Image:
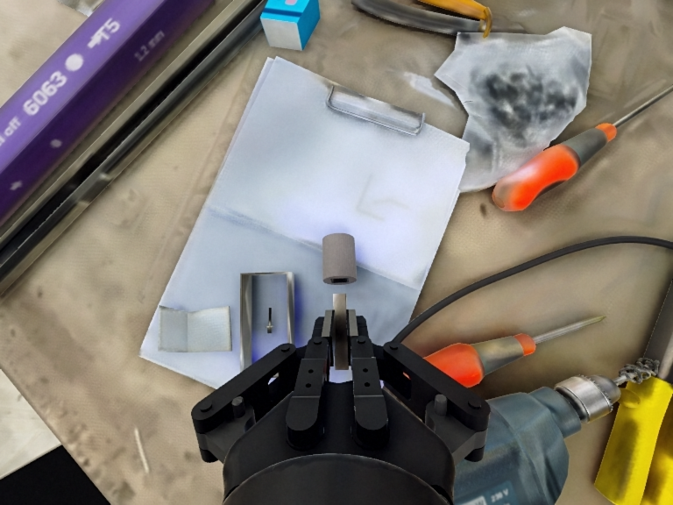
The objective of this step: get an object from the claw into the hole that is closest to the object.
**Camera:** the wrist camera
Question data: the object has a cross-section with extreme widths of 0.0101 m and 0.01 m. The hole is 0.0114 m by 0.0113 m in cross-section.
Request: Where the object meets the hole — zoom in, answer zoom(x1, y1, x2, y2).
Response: zoom(310, 260, 410, 360)
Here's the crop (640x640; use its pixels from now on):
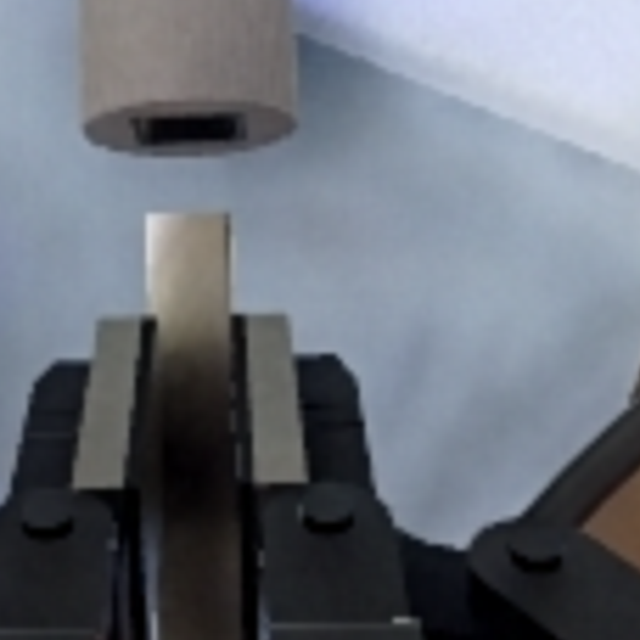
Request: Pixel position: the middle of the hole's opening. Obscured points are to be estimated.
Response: [189, 129]
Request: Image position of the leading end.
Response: [190, 221]
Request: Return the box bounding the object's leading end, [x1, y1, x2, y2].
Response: [146, 210, 232, 231]
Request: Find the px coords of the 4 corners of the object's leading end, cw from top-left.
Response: [146, 214], [228, 210], [232, 227], [153, 231]
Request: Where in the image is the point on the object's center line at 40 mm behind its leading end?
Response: [201, 564]
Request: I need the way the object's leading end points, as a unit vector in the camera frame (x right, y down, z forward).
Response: [-0.03, -0.93, 0.36]
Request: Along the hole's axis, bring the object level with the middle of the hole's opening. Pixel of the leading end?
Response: [187, 134]
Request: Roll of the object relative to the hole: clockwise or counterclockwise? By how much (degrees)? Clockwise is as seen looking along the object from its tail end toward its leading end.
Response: Hard to tell from this view: probably between 25° clockwise and 8° counterclockwise. I'd look again from closer, or from another side.
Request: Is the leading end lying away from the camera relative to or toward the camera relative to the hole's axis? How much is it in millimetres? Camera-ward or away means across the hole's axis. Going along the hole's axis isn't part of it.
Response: Can't tell exactly from this view: probably between 1 mm away and 12 mm away. I'd look again from closer, or from another side.
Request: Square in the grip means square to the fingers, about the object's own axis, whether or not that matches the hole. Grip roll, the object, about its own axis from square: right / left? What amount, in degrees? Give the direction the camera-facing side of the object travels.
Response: Unclear from this view: probably between 25° left and 8° right. I'd look again from closer, or from another side.
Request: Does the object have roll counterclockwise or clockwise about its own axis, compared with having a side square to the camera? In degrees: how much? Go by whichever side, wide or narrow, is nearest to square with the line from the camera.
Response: Hard to tell from this view: somewhere between 10° clockwise and 23° counterclockwise. A closer look or another angle would help.
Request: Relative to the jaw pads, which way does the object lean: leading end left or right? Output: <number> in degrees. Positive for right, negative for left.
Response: -1
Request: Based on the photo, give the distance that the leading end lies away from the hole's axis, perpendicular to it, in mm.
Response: 2 mm
